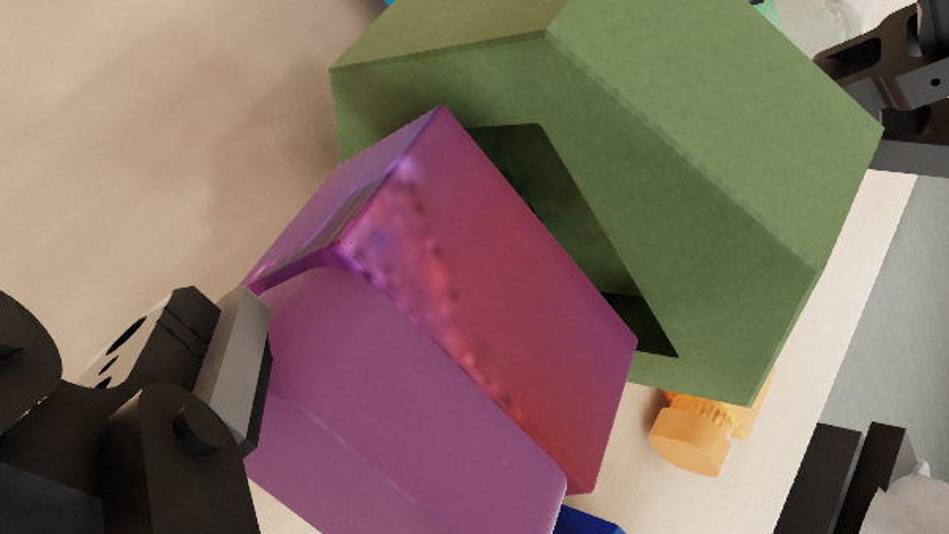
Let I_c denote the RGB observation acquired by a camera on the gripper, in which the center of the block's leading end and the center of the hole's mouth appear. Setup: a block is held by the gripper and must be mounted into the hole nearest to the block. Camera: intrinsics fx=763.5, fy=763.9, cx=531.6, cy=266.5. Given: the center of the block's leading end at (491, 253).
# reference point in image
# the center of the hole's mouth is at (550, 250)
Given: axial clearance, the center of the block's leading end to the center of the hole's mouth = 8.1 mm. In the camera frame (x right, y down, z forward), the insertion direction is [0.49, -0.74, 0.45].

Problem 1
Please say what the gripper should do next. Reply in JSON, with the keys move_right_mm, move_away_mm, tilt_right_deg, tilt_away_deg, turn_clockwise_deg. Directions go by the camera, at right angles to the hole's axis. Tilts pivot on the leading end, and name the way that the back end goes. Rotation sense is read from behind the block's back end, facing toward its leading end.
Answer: {"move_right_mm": 9.5, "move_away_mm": 0.1, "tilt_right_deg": -6, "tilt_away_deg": 15, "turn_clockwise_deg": 12}
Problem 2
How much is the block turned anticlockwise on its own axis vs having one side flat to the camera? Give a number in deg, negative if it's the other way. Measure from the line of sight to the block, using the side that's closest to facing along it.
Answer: -30
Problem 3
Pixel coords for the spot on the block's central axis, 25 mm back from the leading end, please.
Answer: (442, 348)
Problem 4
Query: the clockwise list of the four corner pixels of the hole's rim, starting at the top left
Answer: (408, 132), (539, 122), (680, 358), (558, 336)
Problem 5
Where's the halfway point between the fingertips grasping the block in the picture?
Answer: (353, 474)
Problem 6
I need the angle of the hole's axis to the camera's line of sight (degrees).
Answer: 61
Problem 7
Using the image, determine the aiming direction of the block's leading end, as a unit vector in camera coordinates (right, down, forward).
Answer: [0.31, -0.68, 0.67]
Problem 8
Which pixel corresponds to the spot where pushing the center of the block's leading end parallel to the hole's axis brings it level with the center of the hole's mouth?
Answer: (512, 224)
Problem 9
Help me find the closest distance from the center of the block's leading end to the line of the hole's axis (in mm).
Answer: 9.5
